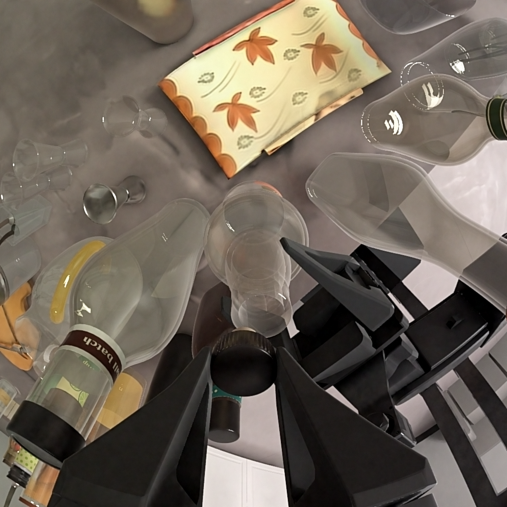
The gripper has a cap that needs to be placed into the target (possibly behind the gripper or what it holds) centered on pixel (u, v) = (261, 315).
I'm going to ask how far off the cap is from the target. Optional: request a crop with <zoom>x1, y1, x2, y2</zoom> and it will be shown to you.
<zoom>180, 260, 330, 410</zoom>
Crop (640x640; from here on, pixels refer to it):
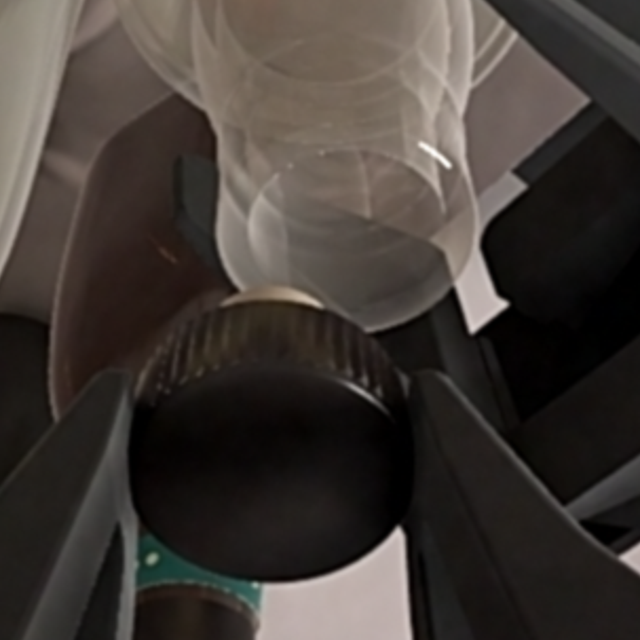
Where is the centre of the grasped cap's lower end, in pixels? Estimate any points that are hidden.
(270, 339)
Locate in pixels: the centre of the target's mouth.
(348, 237)
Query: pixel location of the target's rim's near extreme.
(347, 152)
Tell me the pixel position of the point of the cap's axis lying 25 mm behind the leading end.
(270, 470)
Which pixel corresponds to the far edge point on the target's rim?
(348, 314)
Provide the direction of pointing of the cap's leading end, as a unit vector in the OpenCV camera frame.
[-0.03, -0.20, 0.98]
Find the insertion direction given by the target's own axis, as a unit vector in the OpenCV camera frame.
[-0.02, -0.38, 0.92]
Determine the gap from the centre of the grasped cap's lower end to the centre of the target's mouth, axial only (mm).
5 mm
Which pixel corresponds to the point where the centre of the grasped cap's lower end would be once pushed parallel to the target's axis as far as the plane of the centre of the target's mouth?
(271, 313)
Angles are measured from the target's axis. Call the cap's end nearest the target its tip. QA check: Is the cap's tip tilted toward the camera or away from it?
The tip is tilted 10.8° away from the camera.
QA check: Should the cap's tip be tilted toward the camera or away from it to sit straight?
The tip should be tilted 10.8° toward the camera.
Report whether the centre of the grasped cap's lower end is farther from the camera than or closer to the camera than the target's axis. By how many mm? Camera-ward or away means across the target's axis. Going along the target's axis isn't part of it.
farther, 11 mm
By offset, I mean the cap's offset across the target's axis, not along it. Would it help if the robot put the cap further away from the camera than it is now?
No
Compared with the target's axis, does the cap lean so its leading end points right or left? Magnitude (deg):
left, 1.0 degrees
